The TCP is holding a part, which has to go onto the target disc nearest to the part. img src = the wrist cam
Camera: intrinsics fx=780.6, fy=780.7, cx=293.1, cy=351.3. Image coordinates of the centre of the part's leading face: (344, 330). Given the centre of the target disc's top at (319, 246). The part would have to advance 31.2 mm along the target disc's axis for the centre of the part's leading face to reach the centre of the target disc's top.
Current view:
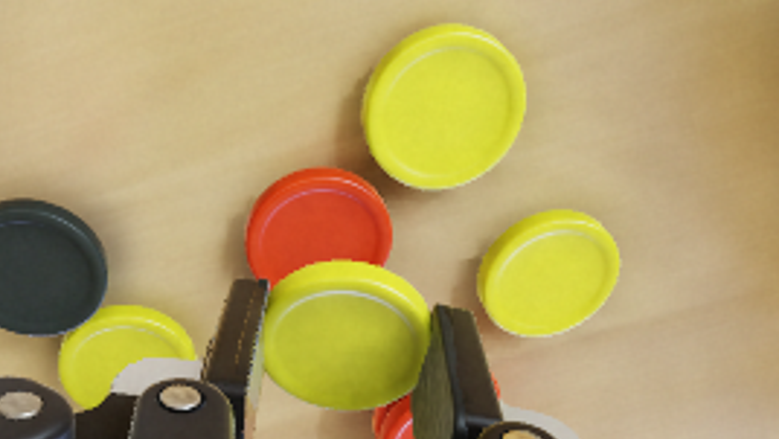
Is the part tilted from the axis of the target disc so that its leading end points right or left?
Right
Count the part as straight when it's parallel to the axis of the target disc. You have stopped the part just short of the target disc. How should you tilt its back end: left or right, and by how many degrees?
Right, 12°
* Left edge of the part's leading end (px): (260, 339)
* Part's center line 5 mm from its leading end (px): (343, 348)
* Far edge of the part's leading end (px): (360, 391)
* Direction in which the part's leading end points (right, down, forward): [0.10, -0.67, 0.74]
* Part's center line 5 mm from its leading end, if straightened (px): (349, 346)
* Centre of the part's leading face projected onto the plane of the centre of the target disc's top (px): (323, 245)
